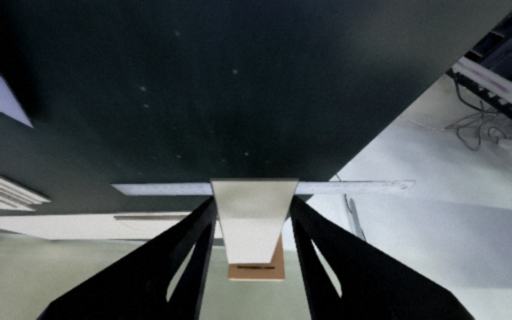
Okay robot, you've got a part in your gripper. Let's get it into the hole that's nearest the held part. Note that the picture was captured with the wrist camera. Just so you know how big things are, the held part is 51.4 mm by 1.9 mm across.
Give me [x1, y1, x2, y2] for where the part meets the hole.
[180, 170, 330, 320]
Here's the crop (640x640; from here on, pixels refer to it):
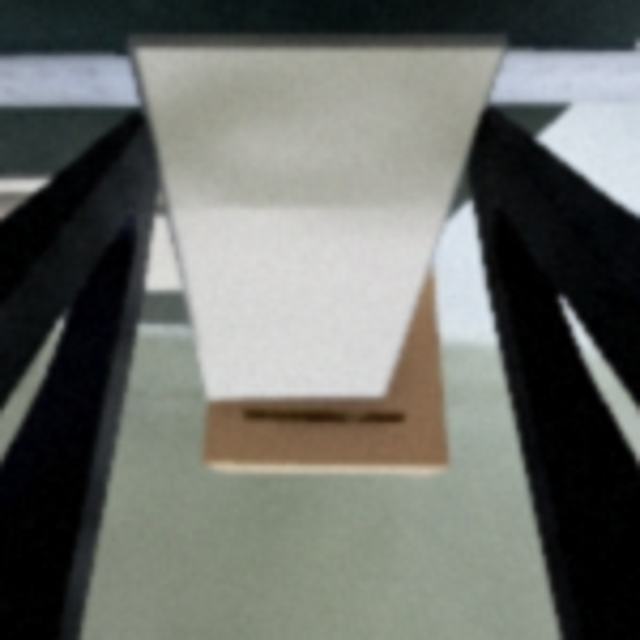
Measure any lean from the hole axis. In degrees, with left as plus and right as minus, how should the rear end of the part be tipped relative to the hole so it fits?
+3°
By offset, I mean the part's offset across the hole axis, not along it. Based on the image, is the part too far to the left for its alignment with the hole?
Yes
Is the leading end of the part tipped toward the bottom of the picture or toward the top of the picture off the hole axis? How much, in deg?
8° down
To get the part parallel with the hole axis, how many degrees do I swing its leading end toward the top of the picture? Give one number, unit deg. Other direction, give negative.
8
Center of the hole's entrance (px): (323, 416)
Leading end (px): (296, 394)
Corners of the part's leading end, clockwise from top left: (208, 392), (383, 390), (384, 397), (208, 399)
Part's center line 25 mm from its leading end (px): (298, 367)
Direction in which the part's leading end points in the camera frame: [-0.05, 0.72, 0.69]
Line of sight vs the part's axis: 15°
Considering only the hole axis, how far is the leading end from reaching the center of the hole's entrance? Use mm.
Hard to tell when looking along the axis: probably 6 to 35 mm. A look from the side would settle it.
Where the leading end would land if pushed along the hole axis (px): (300, 406)
